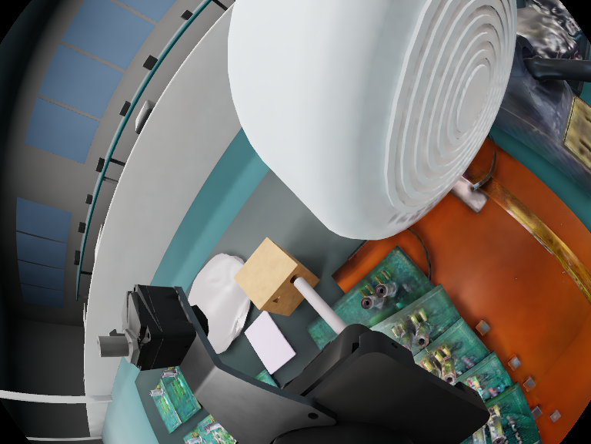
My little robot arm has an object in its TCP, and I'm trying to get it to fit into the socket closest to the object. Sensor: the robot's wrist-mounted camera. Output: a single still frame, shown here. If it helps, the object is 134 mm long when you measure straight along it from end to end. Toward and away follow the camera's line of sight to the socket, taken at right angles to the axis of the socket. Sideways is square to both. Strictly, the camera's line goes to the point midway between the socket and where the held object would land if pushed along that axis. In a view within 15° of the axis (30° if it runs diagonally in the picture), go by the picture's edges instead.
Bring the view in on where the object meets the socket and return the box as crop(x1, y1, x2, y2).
crop(260, 230, 360, 330)
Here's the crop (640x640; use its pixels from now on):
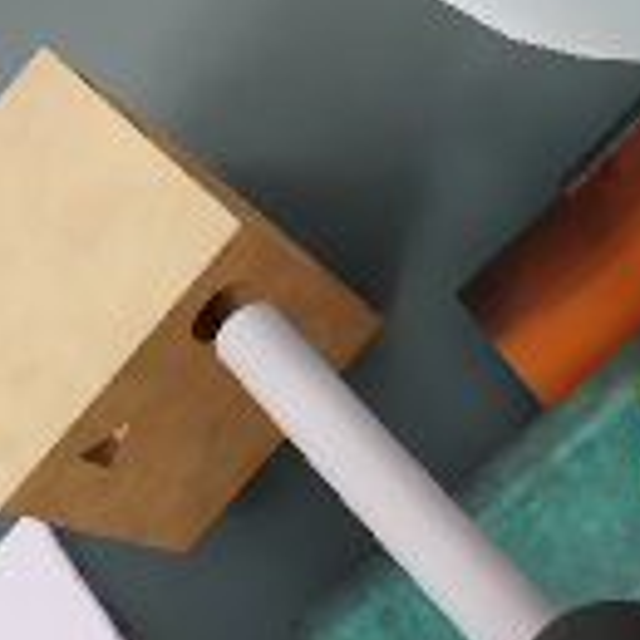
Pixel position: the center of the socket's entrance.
(223, 312)
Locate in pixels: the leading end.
(243, 327)
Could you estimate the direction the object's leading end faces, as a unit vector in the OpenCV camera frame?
[-0.56, -0.51, 0.64]
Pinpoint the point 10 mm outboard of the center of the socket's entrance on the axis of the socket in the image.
(269, 355)
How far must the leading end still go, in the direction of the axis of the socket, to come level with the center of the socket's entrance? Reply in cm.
0.8 cm
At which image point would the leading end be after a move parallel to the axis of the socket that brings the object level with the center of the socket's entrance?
(204, 290)
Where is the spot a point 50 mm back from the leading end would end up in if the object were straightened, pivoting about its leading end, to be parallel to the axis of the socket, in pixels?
(512, 569)
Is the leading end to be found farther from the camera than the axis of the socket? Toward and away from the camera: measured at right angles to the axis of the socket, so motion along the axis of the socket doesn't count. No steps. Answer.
No
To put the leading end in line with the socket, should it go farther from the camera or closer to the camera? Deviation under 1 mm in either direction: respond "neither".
Farther
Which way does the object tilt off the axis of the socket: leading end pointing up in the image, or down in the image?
Up
